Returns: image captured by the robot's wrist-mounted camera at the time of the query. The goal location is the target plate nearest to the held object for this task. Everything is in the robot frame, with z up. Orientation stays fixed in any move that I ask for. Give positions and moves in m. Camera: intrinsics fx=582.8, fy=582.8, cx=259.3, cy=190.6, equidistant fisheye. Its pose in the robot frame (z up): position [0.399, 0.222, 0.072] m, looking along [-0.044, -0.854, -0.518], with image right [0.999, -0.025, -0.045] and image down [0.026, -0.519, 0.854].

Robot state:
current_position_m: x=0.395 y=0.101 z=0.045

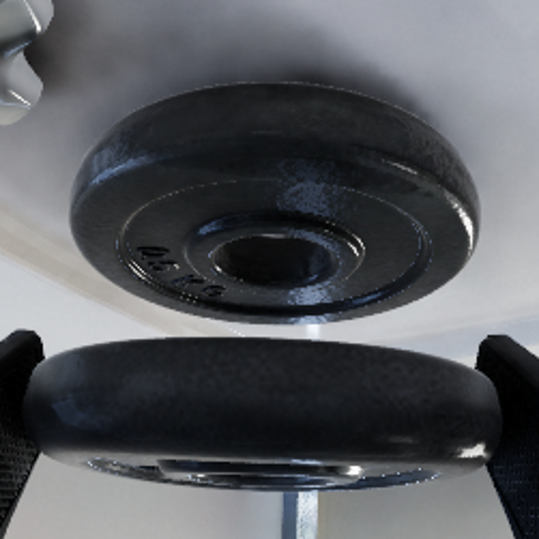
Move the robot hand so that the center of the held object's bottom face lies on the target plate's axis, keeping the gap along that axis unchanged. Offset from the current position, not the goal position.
x=0.000 y=0.000 z=0.000
